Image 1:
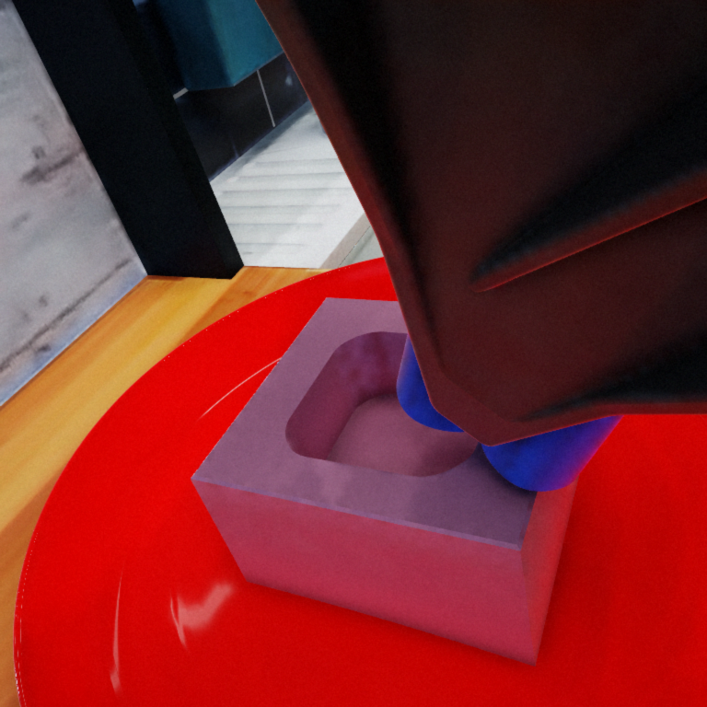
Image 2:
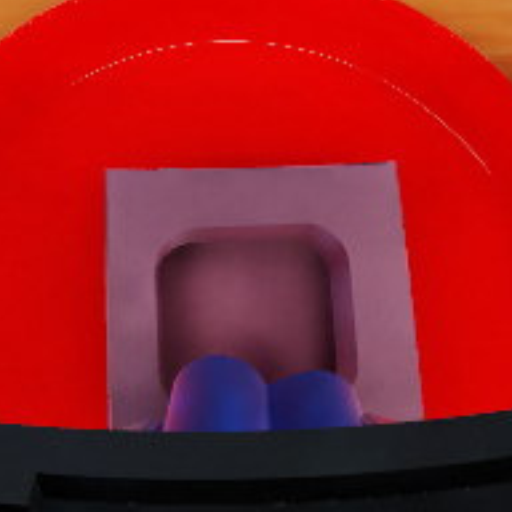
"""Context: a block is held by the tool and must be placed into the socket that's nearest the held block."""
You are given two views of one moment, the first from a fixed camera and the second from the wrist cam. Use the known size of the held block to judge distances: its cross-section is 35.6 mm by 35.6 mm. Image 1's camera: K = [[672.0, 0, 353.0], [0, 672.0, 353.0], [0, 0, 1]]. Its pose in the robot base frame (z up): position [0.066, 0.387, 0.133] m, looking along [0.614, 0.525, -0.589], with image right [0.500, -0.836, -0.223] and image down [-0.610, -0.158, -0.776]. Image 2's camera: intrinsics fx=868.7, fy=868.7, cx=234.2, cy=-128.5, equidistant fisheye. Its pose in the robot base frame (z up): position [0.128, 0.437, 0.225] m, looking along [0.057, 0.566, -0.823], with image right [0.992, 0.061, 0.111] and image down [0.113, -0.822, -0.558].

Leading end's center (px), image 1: (510, 385)
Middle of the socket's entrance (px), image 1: (396, 394)
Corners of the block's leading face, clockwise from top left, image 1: (475, 283), (636, 373), (556, 513), (376, 397)
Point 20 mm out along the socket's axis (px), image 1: (377, 318)
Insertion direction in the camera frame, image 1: [0.22, 0.78, 0.59]
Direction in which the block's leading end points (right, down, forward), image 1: [-0.08, 0.60, 0.80]
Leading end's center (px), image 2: (256, 442)
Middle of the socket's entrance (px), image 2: (257, 319)
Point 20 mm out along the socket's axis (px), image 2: (271, 311)
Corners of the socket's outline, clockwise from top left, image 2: (154, 227), (345, 220), (362, 406), (160, 419)
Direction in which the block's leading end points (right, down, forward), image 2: [0.01, 0.20, 0.98]
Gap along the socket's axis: 8.9 mm
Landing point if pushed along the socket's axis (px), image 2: (250, 440)
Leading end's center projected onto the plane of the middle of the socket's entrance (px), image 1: (514, 419)
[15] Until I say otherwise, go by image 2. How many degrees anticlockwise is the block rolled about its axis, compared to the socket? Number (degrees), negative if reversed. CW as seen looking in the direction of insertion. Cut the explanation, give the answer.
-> -13
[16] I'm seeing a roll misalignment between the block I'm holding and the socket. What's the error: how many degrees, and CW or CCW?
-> 13° CW
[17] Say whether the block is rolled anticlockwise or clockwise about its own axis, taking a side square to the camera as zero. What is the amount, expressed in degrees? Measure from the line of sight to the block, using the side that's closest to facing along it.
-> 13 degrees clockwise
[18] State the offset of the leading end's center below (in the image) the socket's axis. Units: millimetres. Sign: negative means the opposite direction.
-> 26.0
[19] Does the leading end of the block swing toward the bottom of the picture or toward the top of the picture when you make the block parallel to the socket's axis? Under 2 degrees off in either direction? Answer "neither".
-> Down
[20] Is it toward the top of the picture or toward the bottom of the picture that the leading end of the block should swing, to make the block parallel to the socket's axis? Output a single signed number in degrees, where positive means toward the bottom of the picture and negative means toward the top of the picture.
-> 23
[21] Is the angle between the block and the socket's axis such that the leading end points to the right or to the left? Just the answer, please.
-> Right
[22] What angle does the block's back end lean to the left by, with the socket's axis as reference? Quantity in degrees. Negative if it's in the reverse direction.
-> 6
